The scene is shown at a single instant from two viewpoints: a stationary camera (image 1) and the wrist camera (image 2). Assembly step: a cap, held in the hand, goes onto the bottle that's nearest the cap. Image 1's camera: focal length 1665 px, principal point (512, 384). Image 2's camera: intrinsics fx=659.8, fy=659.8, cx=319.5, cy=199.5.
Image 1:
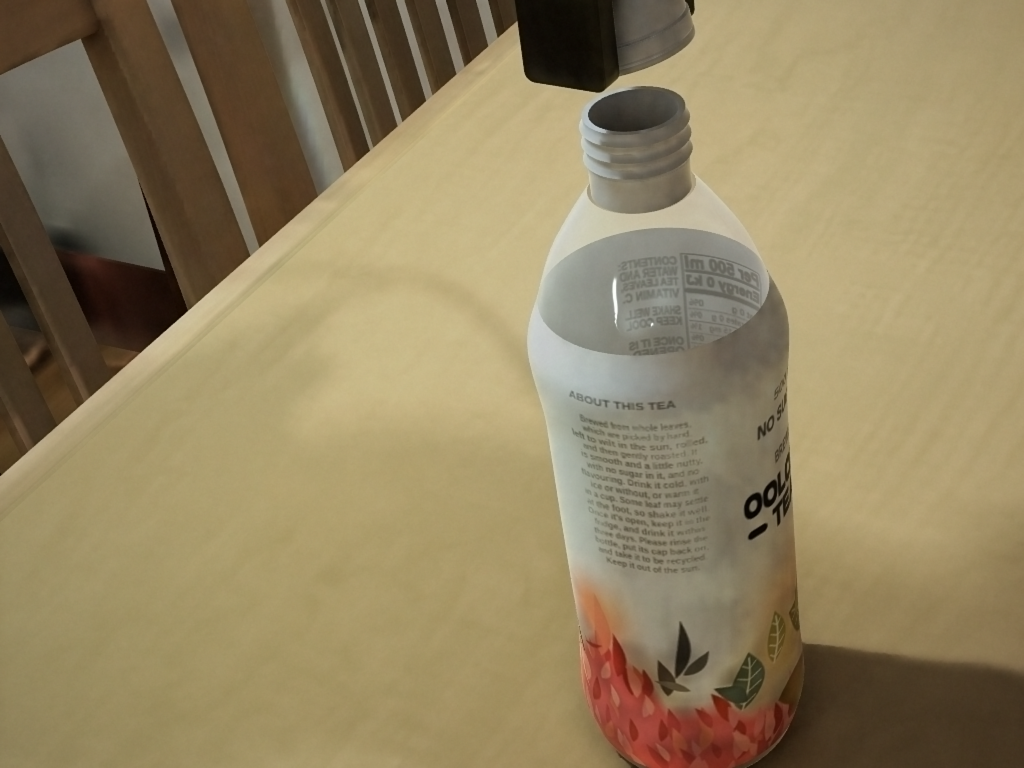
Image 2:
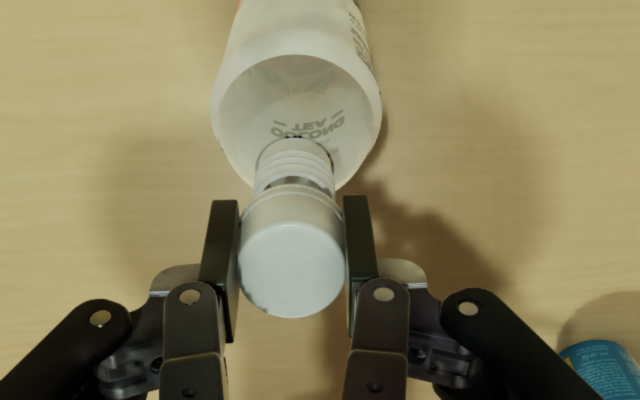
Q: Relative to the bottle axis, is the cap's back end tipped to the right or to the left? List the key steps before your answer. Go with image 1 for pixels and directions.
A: Leading end at (627, 51)
10 mm back along its center line: (615, 11)
If it were straight, that would be at (623, 11)
The difference has a component of 7.1 px to the left
At about 4.35 px/mm, that's 7.1 / 4.35 = 1.6 mm
Its back end leans asin(1.6 / 10) = 9° that way, so its leading end points to the right
Answer: left
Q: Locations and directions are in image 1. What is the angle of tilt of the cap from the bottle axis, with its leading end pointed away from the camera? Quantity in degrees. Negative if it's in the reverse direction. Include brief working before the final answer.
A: Leading end at (627, 51)
10 mm back along its center line: (615, 11)
If it were straight, that would be at (623, 11)
The difference has a component of 2.0 px further from the camera
At about 1.76 px/mm, that's 2.0 / 1.76 = 1.1 mm
Its back end leans asin(1.1 / 10) = 6° that way, so its leading end points nearer to the camera
Answer: -6
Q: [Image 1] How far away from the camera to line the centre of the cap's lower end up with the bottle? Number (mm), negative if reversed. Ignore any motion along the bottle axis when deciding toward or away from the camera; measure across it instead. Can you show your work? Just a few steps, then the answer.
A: Image 1: leading end at (627, 51), bottle at (633, 109)
Image 2: leading end at (292, 234), bottle at (293, 204)
Let g be the gap along the axis, d the offset away from image 1's camera, and s the offset to the right in image 1
s ≈ 0.1 mm
In image 1 it looks 13.6 mm out along the axis: 0.89 g + 0.45 d = 13.6
In image 2 it looks 0.0 mm across the axis (right is positive): 0.82 d + 0.58 s = 0.0
Solving: g = 15.3 mm, d = -0.1 mm
Answer: 0.1
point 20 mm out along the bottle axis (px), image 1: (624, 32)
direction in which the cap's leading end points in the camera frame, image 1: [0.29, 0.84, 0.46]
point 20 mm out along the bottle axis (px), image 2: (292, 244)
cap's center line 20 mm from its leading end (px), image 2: (291, 266)
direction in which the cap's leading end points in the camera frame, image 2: [-0.02, -0.39, 0.92]
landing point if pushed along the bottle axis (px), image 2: (293, 205)
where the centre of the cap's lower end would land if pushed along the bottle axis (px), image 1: (633, 110)
